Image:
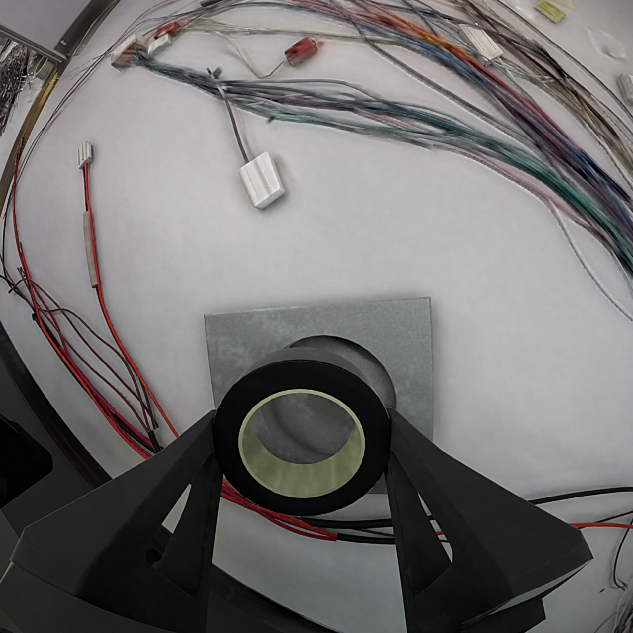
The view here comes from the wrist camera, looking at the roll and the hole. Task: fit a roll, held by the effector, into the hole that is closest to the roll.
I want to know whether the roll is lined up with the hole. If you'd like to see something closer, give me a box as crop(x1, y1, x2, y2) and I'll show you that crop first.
crop(180, 300, 450, 570)
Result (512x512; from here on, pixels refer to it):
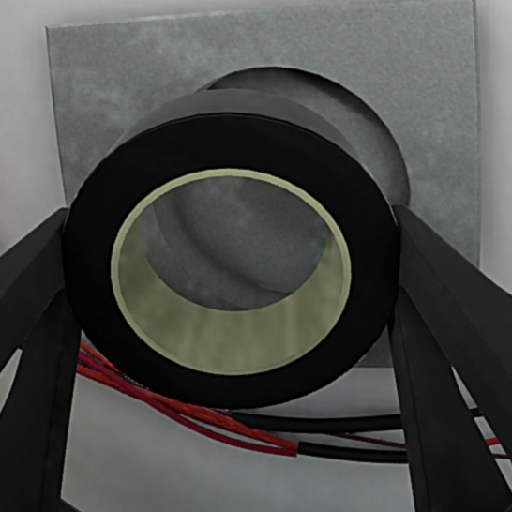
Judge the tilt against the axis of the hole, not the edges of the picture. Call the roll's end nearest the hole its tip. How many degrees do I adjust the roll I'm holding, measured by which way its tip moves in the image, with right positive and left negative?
15°
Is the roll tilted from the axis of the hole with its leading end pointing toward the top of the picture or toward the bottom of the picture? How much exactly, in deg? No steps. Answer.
Up, 1°
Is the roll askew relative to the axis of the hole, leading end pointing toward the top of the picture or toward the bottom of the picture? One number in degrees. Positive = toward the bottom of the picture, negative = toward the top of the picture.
-1
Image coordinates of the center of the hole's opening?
(274, 199)
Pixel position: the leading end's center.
(233, 231)
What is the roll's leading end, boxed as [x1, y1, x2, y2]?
[89, 89, 377, 348]
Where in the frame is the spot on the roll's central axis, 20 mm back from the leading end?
(230, 279)
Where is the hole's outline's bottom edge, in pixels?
(273, 315)
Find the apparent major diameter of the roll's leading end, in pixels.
288 px
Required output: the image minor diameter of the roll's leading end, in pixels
260 px
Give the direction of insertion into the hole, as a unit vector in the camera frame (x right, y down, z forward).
[0.25, -0.05, 0.97]
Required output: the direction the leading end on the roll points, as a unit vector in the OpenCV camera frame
[-0.02, -0.08, 1.00]
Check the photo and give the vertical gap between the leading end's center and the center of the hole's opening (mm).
20.7 mm
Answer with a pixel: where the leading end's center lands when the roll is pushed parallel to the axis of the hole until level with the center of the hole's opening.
(259, 197)
